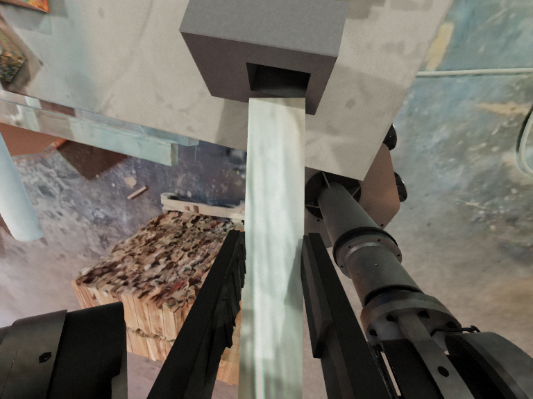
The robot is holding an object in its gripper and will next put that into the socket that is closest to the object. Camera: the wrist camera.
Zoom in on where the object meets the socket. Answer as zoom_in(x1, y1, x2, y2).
zoom_in(130, 0, 450, 320)
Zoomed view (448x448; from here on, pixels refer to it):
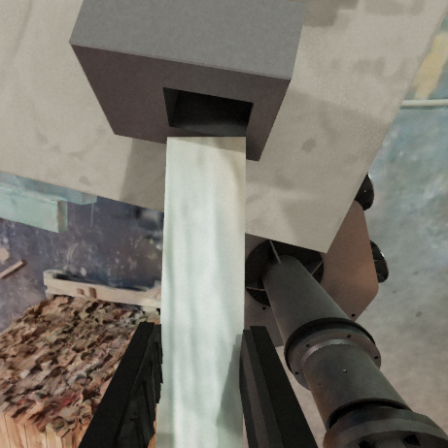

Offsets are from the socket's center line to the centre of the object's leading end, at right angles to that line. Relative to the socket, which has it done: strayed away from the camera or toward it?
away

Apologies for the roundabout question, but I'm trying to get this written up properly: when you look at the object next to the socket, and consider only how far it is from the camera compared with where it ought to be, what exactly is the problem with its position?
It's too far from the camera

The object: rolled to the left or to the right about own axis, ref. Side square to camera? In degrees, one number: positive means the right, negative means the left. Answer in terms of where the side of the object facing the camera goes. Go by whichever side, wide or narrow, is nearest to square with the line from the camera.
0.3

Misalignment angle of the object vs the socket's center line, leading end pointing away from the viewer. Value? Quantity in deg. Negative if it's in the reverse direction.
-1.6

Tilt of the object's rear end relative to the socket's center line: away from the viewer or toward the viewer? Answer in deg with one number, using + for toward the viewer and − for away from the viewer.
-1.6

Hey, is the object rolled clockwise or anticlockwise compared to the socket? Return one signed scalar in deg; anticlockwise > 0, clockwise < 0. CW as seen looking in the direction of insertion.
-0.2

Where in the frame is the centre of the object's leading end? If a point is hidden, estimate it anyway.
[205, 149]

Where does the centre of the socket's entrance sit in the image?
[207, 115]

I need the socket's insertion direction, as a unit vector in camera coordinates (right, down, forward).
[0.23, -0.97, 0.12]

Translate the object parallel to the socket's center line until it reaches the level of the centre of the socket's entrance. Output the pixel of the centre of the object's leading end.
[207, 142]
